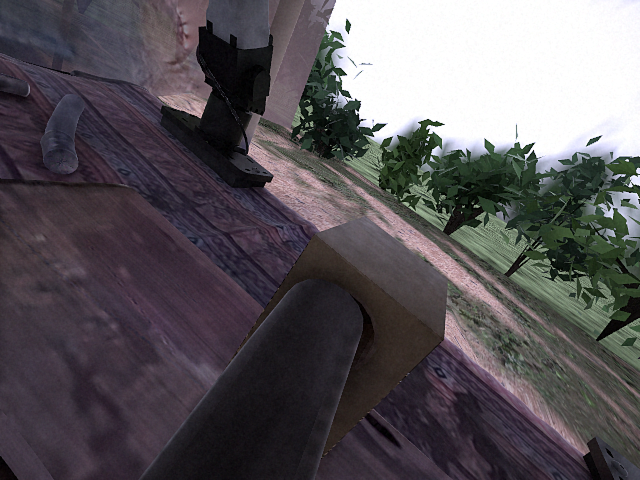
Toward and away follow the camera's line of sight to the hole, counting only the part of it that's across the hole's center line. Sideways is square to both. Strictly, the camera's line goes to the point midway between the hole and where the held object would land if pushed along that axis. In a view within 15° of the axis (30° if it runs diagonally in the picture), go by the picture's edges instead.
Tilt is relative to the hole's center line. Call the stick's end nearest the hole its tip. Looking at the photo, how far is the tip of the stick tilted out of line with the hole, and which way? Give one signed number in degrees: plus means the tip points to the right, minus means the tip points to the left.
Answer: -11°
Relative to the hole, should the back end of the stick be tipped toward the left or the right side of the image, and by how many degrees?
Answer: Toward the left side, 11 degrees
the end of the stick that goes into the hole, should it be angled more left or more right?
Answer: right
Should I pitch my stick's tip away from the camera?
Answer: Yes.
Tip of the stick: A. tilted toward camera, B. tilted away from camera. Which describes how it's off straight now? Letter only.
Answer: A
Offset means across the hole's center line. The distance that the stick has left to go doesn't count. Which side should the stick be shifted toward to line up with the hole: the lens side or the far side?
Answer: the far side
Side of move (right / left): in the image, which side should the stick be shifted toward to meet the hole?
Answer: Right
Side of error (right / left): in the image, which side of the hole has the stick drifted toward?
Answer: Left
